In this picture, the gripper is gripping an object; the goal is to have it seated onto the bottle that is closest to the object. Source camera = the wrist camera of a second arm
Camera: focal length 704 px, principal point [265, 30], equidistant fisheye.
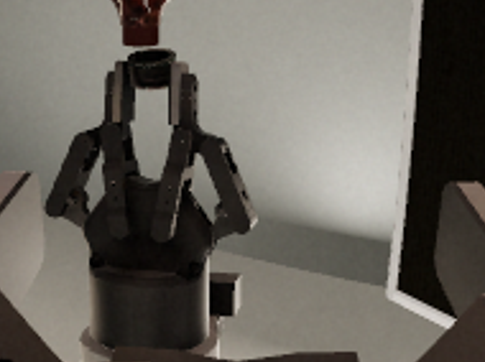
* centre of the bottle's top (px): [140, 43]
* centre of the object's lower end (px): [151, 55]
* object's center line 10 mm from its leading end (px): [153, 71]
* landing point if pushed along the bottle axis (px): [151, 45]
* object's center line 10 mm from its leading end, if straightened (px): [151, 71]
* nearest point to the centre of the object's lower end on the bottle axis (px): [140, 54]
